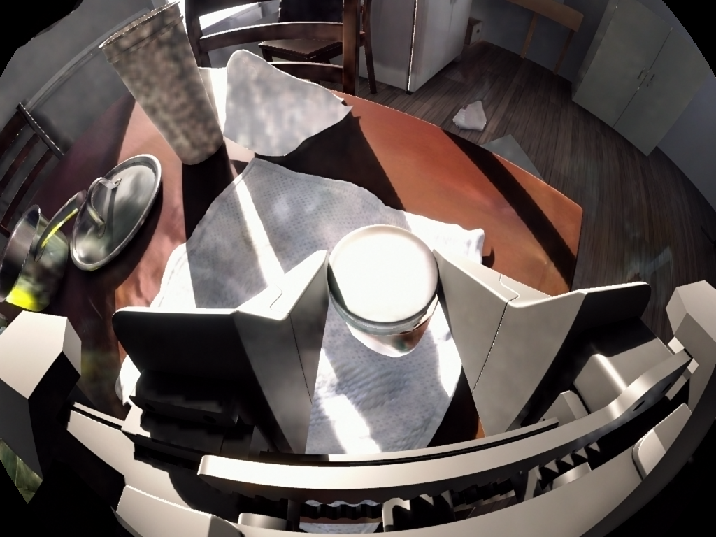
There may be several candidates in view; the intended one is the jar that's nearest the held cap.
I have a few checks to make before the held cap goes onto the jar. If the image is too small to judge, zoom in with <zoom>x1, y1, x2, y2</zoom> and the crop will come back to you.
<zoom>300, 150, 530, 380</zoom>
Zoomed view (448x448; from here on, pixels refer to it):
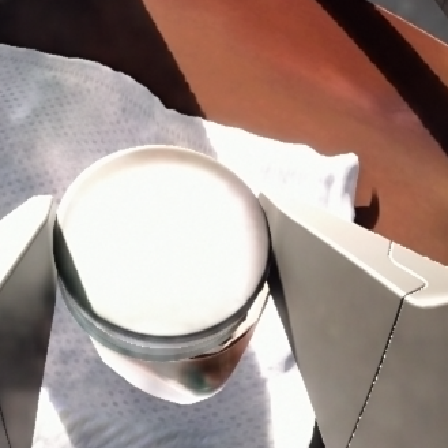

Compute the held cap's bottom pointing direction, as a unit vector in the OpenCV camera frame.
[-0.01, 0.47, 0.88]

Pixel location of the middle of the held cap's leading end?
(158, 262)

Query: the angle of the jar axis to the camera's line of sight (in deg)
20

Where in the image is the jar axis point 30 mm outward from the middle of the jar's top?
(211, 211)

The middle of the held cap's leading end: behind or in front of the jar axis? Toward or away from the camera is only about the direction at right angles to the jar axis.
in front

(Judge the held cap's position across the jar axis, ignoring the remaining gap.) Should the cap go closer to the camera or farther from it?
Farther

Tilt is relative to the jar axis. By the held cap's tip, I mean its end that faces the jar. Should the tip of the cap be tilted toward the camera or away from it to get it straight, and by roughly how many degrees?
Away from the camera, 5°

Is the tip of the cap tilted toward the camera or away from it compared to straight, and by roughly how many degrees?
Toward the camera, 5°

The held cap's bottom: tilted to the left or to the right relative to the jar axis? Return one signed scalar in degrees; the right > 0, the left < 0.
0

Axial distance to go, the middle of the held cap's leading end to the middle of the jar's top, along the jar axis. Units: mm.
8 mm

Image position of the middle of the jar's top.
(192, 269)

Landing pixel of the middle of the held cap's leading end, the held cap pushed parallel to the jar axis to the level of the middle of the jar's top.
(156, 275)
